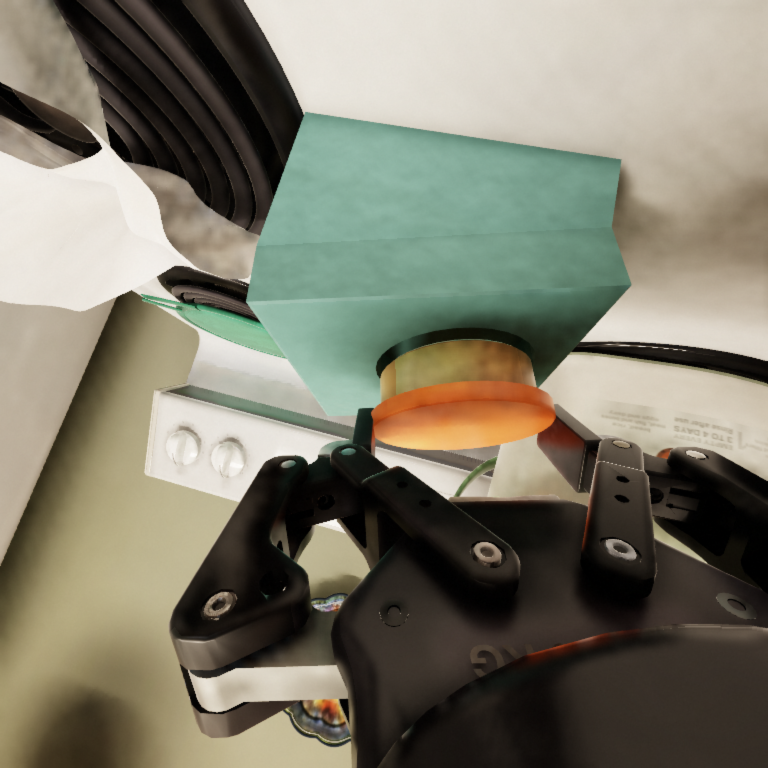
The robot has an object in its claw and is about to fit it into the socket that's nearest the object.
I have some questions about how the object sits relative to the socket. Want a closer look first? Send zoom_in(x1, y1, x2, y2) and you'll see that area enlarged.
zoom_in(310, 190, 590, 470)
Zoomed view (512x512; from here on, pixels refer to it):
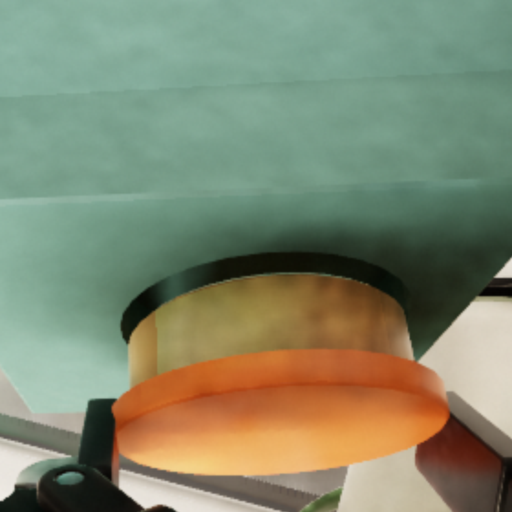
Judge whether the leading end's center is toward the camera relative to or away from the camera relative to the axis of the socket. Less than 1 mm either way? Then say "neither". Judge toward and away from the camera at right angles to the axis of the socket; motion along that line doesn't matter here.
away
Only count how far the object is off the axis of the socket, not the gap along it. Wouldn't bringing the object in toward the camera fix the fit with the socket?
Yes
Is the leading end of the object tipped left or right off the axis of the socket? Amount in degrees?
left, 1°
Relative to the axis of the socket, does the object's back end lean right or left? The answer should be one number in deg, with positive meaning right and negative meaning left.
+1
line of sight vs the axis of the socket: 65°
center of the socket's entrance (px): (260, 327)
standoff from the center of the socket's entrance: 1.0 mm
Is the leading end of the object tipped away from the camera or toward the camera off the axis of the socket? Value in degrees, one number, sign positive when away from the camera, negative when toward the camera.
0
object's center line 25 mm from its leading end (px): (271, 430)
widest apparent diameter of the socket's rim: 291 px
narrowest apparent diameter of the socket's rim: 123 px
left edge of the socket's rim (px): (123, 340)
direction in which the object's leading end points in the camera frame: [-0.02, -0.92, 0.39]
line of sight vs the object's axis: 66°
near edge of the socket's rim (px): (254, 253)
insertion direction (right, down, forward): [0.00, -0.92, 0.39]
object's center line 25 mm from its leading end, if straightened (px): (269, 431)
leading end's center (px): (261, 337)
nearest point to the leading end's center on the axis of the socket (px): (260, 331)
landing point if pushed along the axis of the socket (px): (261, 333)
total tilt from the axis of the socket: 1°
